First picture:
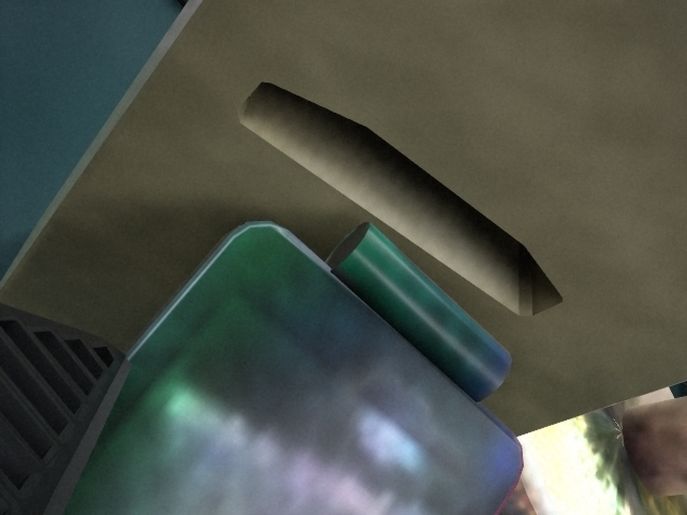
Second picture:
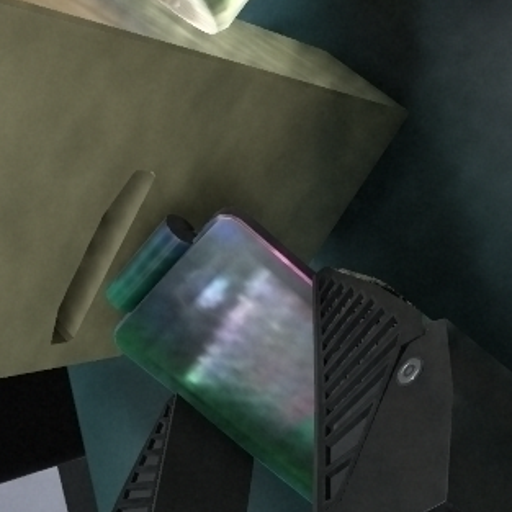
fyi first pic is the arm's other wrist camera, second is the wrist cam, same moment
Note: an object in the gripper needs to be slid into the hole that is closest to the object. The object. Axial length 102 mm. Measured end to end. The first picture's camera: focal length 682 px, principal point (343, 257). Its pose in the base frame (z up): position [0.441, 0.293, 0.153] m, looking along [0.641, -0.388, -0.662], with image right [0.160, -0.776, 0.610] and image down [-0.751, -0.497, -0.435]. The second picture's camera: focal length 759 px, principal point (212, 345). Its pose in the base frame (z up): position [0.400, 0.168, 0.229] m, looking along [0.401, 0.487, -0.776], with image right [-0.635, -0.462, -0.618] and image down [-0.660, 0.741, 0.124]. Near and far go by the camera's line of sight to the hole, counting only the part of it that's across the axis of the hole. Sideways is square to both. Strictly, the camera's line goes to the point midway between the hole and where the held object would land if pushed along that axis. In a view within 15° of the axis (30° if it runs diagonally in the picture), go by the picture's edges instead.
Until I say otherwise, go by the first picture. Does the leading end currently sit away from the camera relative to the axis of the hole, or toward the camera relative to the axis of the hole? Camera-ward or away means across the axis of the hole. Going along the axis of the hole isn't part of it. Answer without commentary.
Away

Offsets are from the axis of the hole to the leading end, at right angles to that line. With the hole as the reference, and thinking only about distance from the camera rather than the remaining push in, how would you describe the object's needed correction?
Closer to the camera

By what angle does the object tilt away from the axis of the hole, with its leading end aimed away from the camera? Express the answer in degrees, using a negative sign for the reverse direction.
-18.6

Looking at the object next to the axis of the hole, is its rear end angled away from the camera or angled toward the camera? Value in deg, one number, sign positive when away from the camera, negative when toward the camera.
+18.6

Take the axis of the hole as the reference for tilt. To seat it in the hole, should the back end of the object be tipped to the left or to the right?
right

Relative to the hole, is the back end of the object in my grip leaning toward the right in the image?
No

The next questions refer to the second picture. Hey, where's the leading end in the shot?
(135, 253)

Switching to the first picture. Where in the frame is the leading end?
(437, 288)

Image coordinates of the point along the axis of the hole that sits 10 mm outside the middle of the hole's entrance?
(414, 270)

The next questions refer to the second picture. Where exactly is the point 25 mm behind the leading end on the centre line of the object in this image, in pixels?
(217, 320)

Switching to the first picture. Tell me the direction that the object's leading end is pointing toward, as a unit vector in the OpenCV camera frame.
[0.60, -0.76, 0.26]

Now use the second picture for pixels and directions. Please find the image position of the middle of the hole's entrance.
(96, 263)

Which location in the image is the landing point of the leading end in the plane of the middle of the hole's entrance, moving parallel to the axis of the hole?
(120, 237)

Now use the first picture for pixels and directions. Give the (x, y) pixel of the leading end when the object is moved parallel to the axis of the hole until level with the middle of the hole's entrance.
(440, 253)

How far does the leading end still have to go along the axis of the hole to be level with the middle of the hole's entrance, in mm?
6.0 mm

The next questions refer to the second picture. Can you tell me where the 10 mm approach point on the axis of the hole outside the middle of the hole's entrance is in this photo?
(120, 289)

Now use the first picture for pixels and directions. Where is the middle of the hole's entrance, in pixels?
(421, 210)

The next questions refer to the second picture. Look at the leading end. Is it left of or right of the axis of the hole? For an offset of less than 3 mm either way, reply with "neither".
Right

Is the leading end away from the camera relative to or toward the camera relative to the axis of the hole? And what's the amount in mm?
0.6 mm toward
